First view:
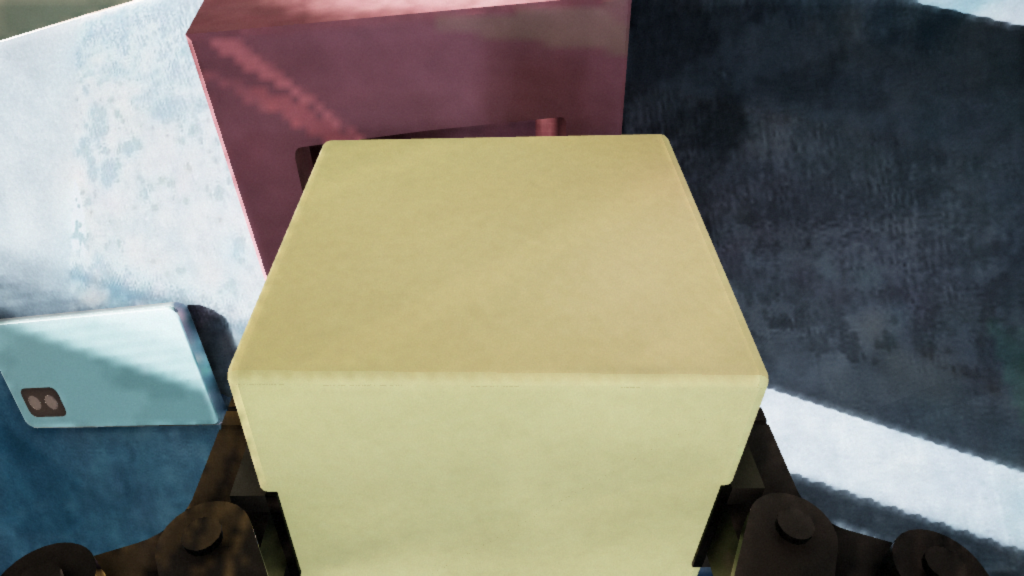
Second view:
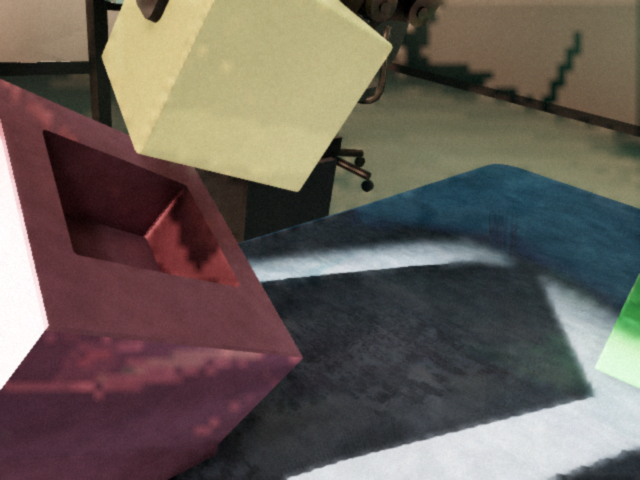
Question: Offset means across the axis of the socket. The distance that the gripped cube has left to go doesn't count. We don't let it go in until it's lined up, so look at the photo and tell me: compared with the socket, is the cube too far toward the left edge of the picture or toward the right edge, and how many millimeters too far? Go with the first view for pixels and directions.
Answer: Toward the right edge, 11 mm

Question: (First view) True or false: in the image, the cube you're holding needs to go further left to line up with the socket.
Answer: True

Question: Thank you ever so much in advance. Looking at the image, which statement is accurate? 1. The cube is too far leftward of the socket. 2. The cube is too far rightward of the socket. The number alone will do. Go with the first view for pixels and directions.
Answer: 2

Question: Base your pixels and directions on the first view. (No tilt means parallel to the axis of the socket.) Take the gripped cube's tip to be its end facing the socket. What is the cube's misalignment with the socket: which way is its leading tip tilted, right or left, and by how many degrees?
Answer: Right, 9 degrees

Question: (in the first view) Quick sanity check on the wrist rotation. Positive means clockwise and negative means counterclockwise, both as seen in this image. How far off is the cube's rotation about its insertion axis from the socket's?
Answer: 3°

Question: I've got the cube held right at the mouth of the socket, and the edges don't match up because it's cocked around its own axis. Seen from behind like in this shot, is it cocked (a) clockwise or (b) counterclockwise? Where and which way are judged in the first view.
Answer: a

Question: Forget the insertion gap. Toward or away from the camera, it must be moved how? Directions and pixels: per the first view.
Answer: Away from the camera

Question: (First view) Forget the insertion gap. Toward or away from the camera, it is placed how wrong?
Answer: Too much toward the camera
